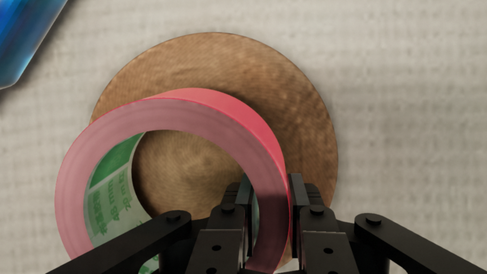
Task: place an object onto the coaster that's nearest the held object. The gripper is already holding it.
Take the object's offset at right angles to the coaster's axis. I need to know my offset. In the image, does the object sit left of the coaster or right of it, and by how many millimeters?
Left of it, 4.7 mm
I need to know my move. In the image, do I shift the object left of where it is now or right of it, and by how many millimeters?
Right of it, 4.7 mm
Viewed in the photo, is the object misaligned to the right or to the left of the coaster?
Left
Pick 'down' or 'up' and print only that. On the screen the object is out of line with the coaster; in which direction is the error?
down
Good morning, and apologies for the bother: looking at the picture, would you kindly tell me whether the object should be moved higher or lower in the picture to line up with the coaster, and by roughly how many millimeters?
Higher, by 5.7 mm
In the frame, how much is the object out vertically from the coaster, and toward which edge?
5.7 mm, toward the bottom edge
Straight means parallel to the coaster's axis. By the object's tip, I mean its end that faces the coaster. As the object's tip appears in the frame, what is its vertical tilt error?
Tip tilted up
